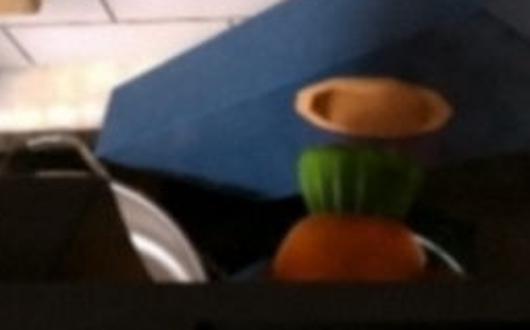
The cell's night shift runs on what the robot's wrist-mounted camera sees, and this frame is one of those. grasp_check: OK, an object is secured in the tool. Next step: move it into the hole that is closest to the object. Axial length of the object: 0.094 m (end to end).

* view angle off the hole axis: 68°
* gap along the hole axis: 10.3 mm
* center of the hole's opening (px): (372, 110)
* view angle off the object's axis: 77°
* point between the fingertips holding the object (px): (342, 271)
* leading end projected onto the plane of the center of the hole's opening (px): (364, 107)
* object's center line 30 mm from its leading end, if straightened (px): (353, 271)
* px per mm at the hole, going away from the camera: 1.4
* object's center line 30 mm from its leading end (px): (352, 272)
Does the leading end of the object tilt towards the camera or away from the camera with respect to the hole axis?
towards
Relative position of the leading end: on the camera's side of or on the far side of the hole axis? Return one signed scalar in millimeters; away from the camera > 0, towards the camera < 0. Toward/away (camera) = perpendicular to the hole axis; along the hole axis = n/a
-1.4
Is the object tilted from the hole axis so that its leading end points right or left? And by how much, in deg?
right, 1°
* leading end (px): (361, 145)
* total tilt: 5°
